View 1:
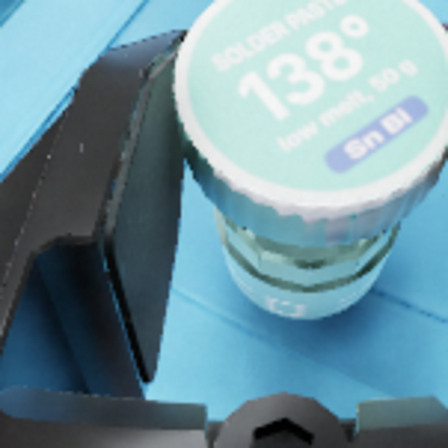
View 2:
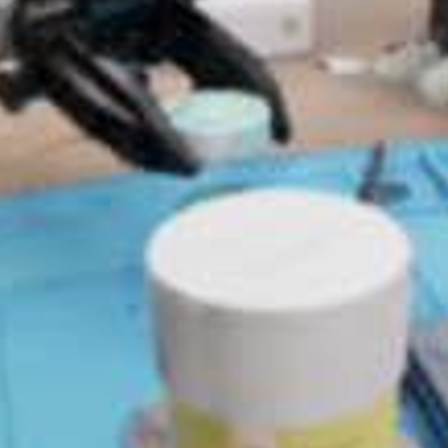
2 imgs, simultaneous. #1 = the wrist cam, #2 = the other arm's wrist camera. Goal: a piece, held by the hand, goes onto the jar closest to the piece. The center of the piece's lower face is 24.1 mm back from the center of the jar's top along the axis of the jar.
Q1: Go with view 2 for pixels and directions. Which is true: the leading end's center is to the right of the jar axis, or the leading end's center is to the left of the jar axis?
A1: left
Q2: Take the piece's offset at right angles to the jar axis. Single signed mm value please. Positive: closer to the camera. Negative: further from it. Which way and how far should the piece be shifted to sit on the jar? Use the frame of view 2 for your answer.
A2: 2.0
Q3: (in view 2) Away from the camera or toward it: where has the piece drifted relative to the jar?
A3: Away from it
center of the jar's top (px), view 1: [310, 181]
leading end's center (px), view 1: [316, 122]
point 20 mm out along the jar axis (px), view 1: [314, 121]
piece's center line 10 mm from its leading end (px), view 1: [319, 81]
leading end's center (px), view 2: [215, 141]
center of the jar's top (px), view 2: [222, 204]
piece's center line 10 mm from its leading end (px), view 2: [213, 115]
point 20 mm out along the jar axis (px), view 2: [220, 154]
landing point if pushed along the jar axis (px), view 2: [218, 202]
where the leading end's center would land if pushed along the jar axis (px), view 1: [310, 194]
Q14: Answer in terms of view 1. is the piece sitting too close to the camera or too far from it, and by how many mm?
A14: too close to the camera, 2.5 mm
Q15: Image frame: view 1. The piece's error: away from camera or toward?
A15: Toward the camera.
